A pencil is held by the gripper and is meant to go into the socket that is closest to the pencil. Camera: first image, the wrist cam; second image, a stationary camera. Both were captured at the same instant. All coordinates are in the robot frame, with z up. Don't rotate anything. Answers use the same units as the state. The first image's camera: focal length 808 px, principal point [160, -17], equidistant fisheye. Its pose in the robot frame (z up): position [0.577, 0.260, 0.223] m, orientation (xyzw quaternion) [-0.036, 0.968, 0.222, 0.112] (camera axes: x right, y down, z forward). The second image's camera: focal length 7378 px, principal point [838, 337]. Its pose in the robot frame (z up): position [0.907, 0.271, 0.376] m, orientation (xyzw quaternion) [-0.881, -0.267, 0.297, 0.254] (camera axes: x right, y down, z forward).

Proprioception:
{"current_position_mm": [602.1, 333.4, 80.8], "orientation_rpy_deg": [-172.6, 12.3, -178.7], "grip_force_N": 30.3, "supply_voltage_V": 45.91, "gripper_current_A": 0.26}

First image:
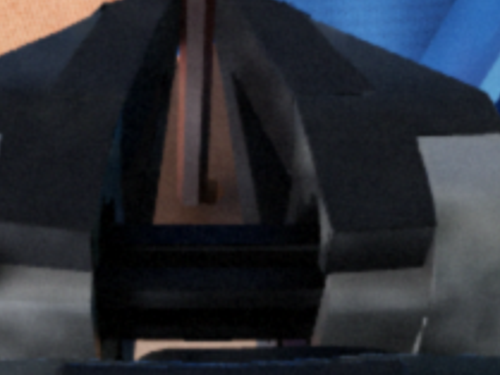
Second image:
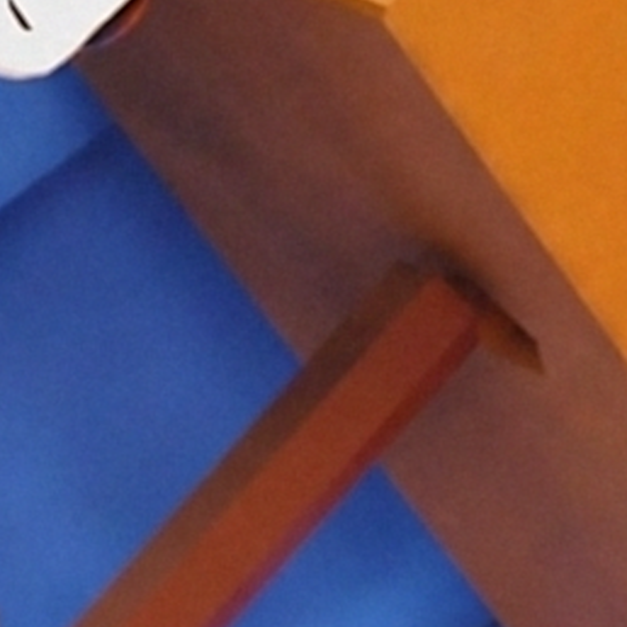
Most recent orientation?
[-172.6, 12.3, -178.7]
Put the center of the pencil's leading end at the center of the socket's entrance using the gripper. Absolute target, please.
[599.9, 335.7, 74.9]
